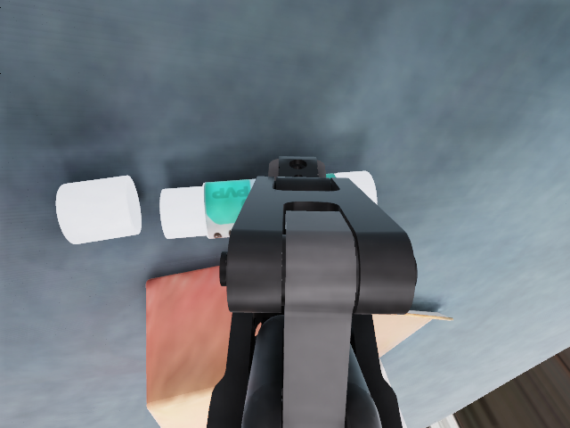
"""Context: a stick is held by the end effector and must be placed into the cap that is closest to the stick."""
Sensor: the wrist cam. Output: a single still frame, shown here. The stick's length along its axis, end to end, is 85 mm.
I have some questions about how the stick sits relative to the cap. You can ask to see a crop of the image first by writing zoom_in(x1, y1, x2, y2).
zoom_in(70, 120, 260, 310)
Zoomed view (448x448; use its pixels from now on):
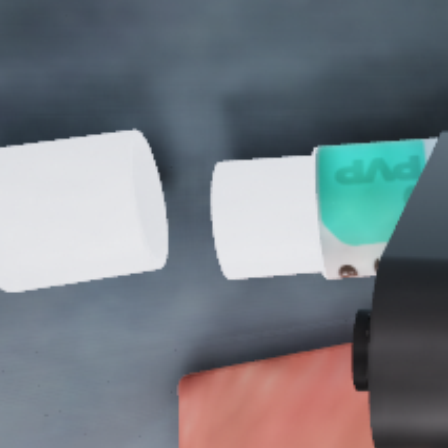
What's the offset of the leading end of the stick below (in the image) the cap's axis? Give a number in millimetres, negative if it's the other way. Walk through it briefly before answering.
Leading end at [224, 220], cap at [150, 199]
Gap along the axis ≈ 11.1 mm
Pushed straight in, it lands at [157, 231]
Its miss has a component of 32.5 px toward the bottom of the picture
Scale that way ≈ 5.95 px/mm
Offset = 32.5 / 5.95 = 5.5 mm
Answer: +5.5
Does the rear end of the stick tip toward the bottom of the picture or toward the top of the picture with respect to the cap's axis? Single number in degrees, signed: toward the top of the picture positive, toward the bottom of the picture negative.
-4
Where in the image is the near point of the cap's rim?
[135, 200]
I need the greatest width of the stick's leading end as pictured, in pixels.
118 px
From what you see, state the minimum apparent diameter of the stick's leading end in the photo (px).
24 px
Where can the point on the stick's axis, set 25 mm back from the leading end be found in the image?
[371, 209]
